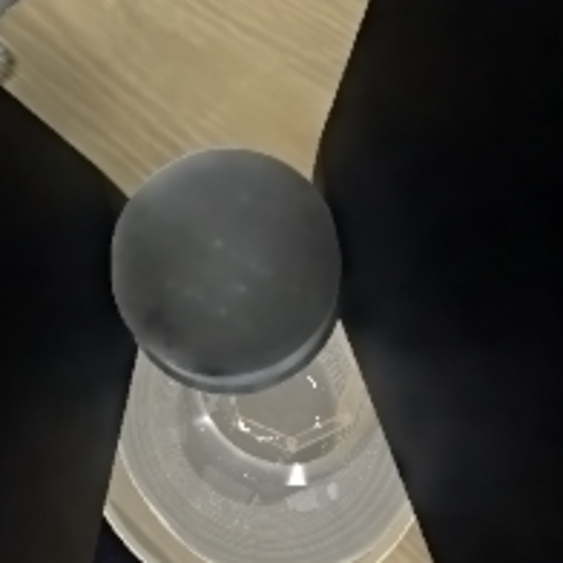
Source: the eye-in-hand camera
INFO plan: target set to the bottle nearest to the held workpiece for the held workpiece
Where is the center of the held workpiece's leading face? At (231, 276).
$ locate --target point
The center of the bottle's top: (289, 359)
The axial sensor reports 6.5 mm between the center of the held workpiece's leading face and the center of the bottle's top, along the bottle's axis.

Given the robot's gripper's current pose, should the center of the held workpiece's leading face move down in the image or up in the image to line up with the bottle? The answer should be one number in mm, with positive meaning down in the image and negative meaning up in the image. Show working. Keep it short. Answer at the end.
Lower end at (231, 276), bottle at (289, 359)
Gap along the axis ≈ 6.5 mm
Pushed straight on, it lands at (232, 286)
Its miss has a component of 73.2 px up in the image
Scale that way ≈ 7.59 px/mm
Offset = 73.2 / 7.59 = 9.6 mm
Final answer: 9.6
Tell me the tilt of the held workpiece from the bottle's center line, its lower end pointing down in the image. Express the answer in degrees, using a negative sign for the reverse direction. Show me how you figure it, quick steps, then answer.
Lower end at (231, 276)
10 mm back along its center line: (224, 256)
If it were straight, that would be at (230, 256)
The difference has a component of 0.4 px up in the image
At about 8.54 px/mm, that's 0.4 / 8.54 = 0.0 mm
Its top leans asin(0.0 / 10) = 0° that way
Final answer: 0
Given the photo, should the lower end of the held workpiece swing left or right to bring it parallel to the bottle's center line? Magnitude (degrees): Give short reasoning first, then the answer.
Lower end at (231, 276)
10 mm back along its center line: (224, 256)
If it were straight, that would be at (230, 256)
The difference has a component of 6.0 px left
At about 8.69 px/mm, that's 6.0 / 8.69 = 0.7 mm
Its top leans asin(0.7 / 10) = 4° that way, so its lower end points right
Final answer: 4° left
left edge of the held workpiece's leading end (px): (121, 278)
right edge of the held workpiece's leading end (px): (344, 273)
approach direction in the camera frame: [0.02, 0.41, 0.91]
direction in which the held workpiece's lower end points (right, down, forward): [0.09, 0.41, 0.91]
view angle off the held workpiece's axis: 14°
